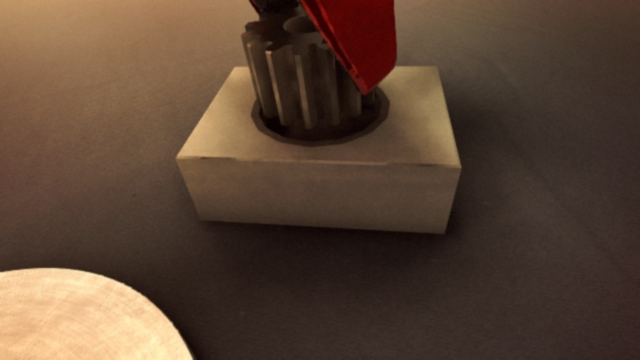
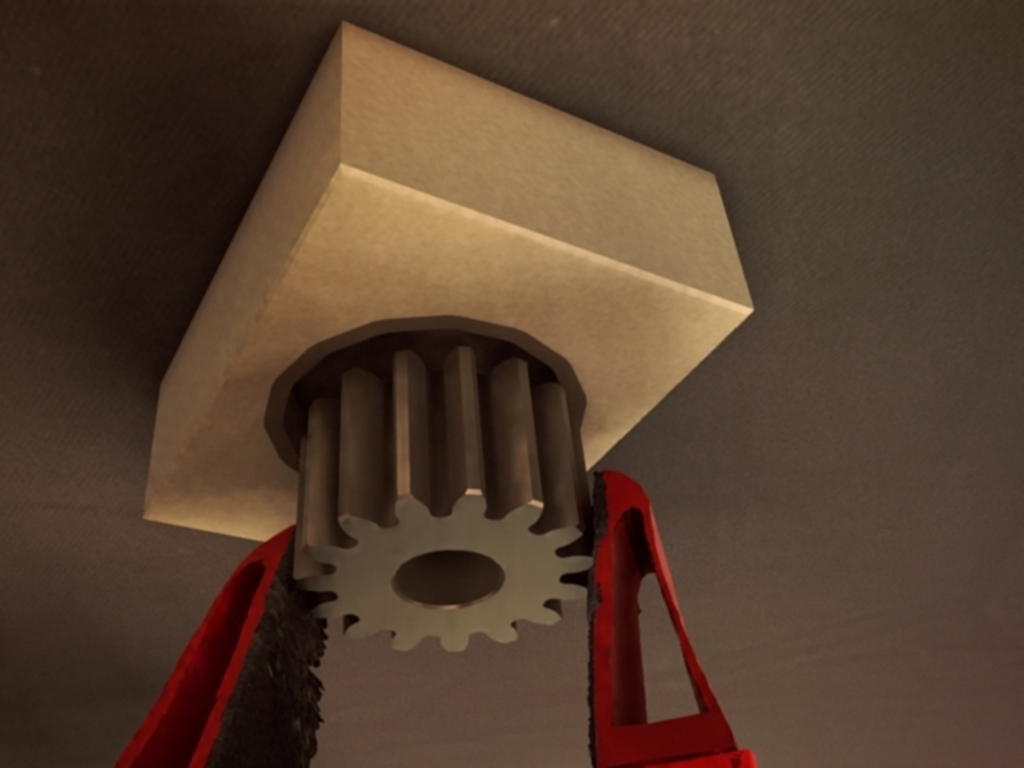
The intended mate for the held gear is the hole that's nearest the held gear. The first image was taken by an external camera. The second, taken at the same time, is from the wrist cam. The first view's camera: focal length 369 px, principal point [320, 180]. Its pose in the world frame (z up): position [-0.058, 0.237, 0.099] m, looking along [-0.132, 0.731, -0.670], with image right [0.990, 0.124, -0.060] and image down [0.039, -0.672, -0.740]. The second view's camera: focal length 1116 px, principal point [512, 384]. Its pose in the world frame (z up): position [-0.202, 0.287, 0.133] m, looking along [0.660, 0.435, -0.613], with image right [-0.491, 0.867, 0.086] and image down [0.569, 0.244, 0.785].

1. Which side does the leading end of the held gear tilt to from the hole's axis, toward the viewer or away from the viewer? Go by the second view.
Away
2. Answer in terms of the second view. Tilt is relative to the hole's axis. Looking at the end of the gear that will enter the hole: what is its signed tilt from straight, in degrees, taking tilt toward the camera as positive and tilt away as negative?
-3°
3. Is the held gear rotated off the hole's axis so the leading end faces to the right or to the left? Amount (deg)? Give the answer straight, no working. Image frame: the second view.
0°
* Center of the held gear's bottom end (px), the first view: [317, 94]
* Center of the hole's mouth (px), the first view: [320, 104]
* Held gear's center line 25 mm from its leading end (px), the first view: [308, 23]
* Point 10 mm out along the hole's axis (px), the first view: [318, 79]
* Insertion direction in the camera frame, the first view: [0.06, 0.74, 0.67]
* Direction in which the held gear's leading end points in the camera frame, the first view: [0.10, 0.72, 0.69]
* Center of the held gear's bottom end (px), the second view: [441, 438]
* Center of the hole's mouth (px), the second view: [427, 421]
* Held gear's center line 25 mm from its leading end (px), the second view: [448, 579]
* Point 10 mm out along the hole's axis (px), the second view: [430, 475]
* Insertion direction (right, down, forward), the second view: [-0.09, -0.79, 0.61]
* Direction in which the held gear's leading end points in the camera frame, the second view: [-0.08, -0.75, 0.65]
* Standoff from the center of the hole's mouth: 3.4 mm
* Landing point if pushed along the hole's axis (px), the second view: [440, 420]
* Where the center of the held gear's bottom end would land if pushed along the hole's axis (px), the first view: [317, 102]
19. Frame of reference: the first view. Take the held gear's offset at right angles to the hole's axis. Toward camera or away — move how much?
1.9 mm toward the camera.
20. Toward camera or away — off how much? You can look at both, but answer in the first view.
1.9 mm away from the camera.
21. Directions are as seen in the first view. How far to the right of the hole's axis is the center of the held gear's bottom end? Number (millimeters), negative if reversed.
-0.8
